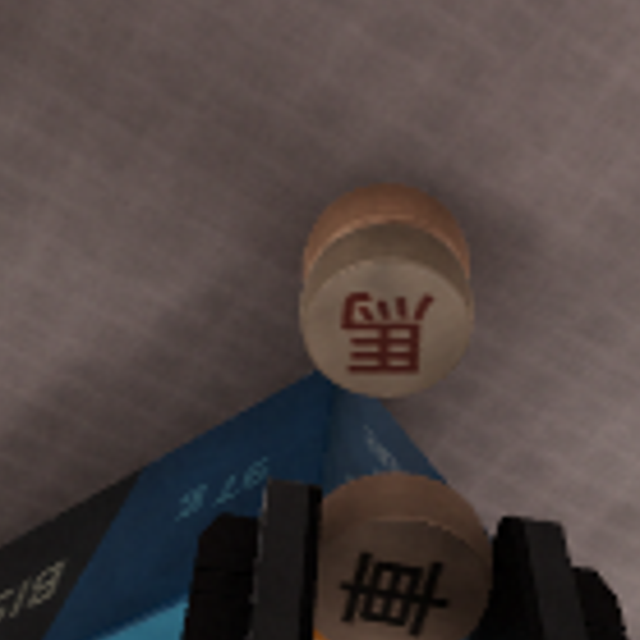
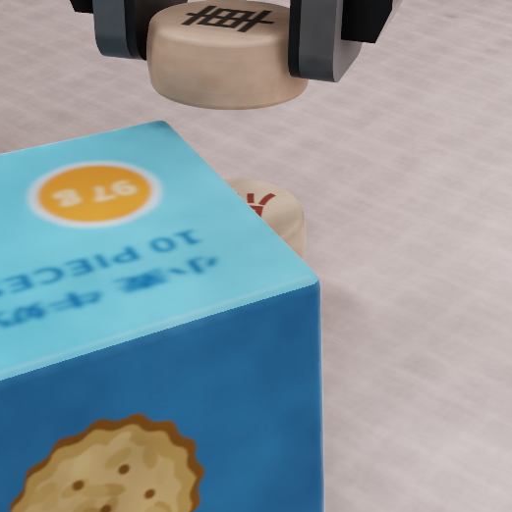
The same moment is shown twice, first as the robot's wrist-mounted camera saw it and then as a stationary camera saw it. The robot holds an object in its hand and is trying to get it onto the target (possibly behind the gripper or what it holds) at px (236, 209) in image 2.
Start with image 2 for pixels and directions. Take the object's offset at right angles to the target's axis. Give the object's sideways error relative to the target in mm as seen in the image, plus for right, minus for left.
-1 mm
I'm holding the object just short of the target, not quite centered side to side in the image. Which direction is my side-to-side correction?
Rightward.
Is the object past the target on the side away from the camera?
No
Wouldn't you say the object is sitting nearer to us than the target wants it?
Yes
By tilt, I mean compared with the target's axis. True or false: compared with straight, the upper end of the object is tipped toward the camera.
False
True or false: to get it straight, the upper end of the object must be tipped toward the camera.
True
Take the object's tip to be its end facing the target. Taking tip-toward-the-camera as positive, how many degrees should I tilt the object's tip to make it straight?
-6.7 degrees
